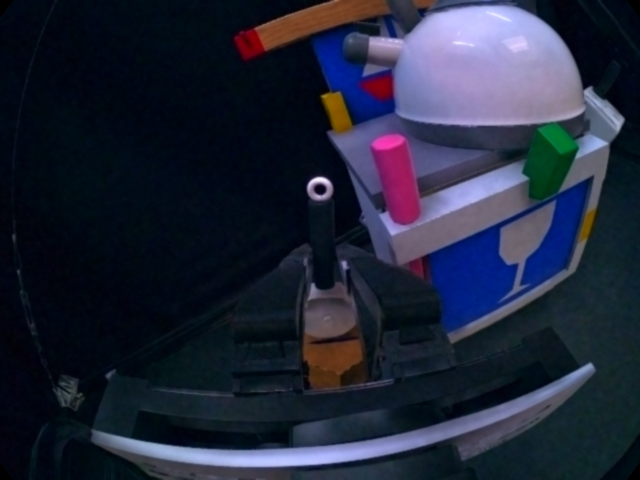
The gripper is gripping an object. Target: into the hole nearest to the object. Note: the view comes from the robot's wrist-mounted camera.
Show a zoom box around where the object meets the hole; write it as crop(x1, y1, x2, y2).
crop(220, 180, 430, 390)
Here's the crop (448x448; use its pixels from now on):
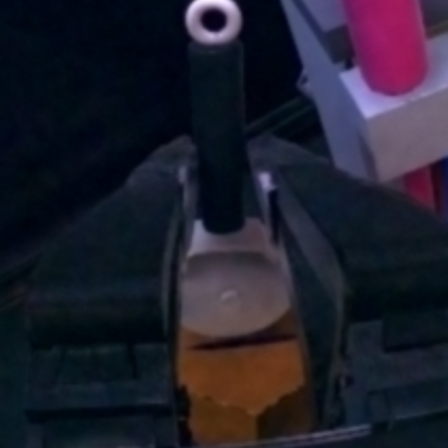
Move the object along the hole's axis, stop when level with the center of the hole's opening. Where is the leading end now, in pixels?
(233, 346)
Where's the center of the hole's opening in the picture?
(245, 342)
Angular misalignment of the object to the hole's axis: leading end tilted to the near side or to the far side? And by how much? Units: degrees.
far side, 1 deg
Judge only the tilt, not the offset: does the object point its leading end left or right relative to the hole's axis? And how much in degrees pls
left, 1 deg
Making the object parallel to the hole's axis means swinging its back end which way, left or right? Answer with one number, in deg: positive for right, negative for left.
-1
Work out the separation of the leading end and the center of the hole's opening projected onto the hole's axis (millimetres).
6 mm
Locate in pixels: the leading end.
(232, 335)
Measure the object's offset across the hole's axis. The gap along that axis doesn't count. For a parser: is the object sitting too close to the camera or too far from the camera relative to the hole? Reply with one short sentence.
It is too close to the camera.
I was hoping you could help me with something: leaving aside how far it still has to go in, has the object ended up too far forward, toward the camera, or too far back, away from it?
forward
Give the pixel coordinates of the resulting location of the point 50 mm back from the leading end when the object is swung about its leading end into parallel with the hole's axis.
(225, 224)
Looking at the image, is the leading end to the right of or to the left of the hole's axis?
left
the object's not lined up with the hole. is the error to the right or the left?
to the left
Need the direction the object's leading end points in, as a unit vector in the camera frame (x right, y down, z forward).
[0.05, 0.86, 0.51]
